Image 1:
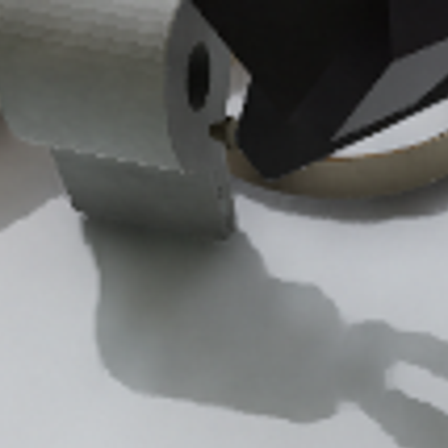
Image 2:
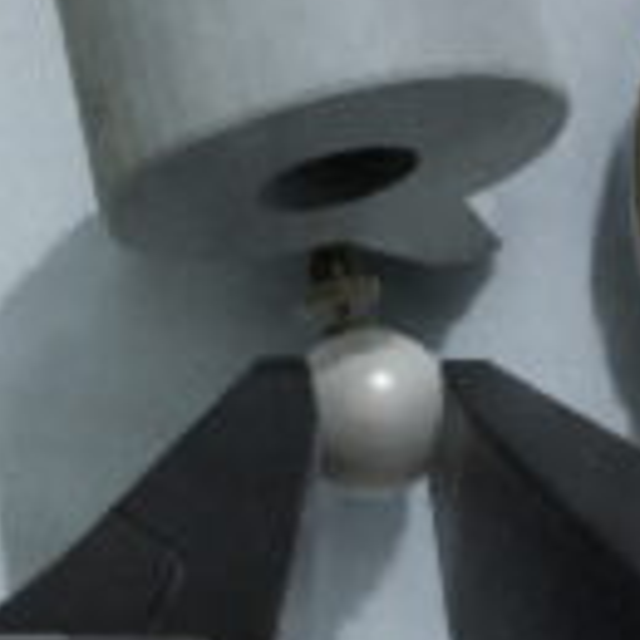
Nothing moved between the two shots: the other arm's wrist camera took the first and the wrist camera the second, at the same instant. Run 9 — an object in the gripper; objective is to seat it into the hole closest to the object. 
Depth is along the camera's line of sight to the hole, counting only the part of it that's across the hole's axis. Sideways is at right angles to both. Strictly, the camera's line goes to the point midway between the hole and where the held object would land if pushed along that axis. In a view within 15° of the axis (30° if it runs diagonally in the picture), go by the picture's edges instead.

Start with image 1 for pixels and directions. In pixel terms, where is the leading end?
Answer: (210, 131)
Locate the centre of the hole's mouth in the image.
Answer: (198, 77)
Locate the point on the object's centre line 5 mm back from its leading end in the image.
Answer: (233, 133)
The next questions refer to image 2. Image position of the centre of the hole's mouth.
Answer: (336, 180)
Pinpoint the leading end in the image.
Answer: (325, 248)
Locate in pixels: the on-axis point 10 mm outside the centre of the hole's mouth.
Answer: (368, 307)
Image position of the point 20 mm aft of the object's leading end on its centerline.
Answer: (390, 486)
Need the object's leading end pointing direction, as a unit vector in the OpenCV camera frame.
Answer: [-0.23, -0.93, 0.30]
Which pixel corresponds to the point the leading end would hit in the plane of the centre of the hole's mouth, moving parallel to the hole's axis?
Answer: (318, 221)
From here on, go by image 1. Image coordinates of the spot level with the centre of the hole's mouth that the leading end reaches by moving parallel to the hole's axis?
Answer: (199, 128)
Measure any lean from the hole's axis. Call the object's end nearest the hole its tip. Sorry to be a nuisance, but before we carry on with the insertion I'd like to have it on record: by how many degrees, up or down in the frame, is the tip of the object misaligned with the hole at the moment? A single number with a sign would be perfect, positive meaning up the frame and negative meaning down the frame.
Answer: -4°
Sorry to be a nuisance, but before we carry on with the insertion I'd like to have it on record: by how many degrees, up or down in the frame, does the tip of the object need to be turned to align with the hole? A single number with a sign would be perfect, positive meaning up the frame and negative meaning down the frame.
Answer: +4°
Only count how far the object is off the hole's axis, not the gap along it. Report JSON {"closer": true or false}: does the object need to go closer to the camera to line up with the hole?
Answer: {"closer": true}
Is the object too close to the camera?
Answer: No.
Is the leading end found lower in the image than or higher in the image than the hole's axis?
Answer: lower
